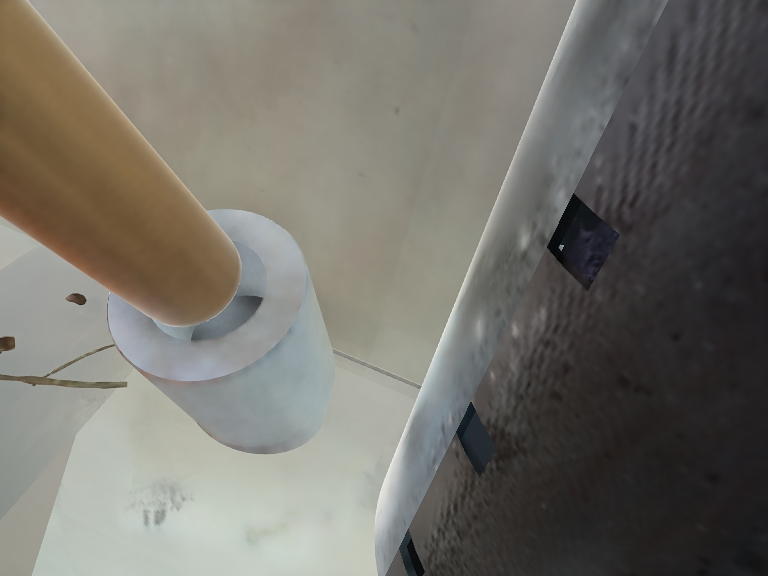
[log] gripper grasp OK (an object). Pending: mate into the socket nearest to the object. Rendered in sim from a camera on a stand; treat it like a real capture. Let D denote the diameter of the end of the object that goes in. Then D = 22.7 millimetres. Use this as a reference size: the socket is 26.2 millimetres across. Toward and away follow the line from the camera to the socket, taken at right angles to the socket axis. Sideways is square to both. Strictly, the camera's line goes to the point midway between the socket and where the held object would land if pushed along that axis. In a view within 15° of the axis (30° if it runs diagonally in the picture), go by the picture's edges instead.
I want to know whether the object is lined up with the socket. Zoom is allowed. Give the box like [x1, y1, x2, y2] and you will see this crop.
[0, 0, 420, 420]
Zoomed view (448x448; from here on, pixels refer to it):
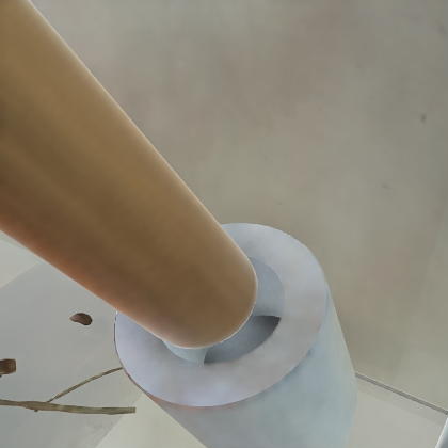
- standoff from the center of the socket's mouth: 5.4 mm
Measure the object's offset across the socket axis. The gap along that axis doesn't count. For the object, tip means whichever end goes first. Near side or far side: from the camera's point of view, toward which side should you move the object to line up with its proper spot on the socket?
Far side
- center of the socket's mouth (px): (221, 306)
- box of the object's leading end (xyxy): [156, 254, 259, 350]
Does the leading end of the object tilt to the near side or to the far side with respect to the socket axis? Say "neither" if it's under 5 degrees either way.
neither
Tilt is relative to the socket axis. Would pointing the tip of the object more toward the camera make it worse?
No
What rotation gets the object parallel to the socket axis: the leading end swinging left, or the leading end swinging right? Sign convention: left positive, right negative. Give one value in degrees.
6.4
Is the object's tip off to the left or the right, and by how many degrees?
The right, 6.4°
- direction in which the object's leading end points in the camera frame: [0.10, 0.40, 0.91]
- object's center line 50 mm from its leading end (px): (37, 131)
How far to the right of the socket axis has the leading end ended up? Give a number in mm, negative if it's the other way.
-1.6
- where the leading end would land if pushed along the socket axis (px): (216, 314)
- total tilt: 7.3 degrees
